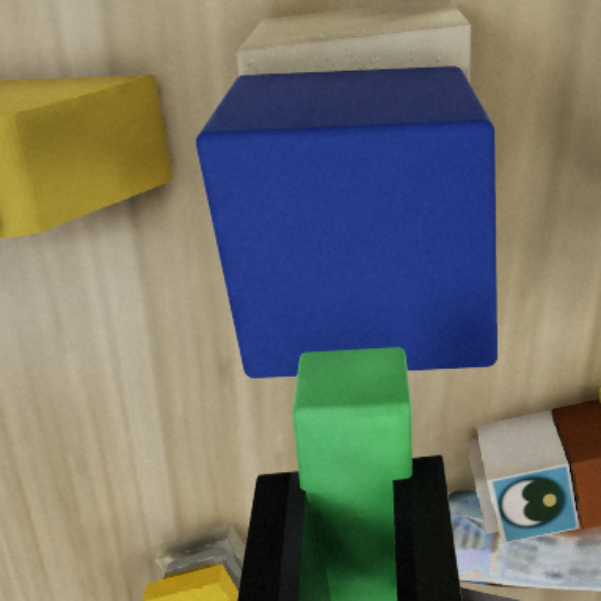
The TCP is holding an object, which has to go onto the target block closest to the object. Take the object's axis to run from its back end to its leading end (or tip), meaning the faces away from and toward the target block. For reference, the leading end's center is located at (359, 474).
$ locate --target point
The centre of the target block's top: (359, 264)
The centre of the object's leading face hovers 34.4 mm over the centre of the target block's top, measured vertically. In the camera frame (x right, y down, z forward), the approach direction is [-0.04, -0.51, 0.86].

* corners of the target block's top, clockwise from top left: (192, 138), (495, 109), (498, 369), (246, 392)
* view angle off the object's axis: 40.5°
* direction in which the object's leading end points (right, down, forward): [-0.04, -0.51, 0.86]
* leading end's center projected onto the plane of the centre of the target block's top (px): (358, 361)
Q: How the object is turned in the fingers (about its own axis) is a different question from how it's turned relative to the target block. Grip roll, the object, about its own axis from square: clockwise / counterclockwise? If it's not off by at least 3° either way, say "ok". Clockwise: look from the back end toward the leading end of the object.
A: clockwise
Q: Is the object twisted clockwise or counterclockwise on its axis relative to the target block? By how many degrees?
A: 2.9° clockwise
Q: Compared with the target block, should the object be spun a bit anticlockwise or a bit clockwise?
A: anticlockwise
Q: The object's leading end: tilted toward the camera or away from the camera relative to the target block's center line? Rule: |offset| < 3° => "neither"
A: neither
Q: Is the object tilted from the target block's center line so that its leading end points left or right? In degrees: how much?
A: 0.2° right
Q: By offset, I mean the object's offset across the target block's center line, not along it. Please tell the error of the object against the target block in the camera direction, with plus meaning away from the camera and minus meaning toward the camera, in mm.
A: +21.6 mm
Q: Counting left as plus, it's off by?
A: 0.6 mm
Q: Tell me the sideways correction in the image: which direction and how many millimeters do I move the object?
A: Right, 0.6 mm
